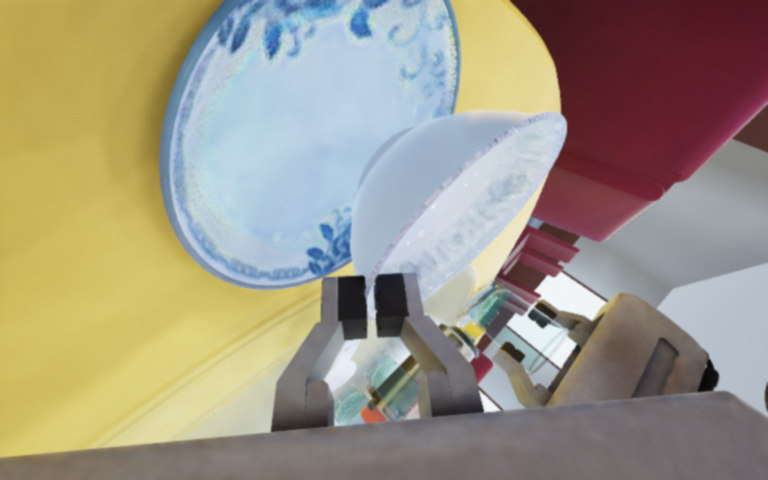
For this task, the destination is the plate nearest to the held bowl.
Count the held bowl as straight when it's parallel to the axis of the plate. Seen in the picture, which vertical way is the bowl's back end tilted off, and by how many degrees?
Down, 7°
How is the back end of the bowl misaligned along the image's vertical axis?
Tilted down
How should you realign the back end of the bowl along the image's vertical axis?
Tilt it up
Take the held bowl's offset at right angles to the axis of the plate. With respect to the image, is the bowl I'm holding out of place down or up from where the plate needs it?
up
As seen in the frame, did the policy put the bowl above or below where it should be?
Above
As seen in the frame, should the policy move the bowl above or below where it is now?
Below
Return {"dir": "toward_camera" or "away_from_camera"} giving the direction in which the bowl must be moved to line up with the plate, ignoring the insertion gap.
{"dir": "toward_camera"}
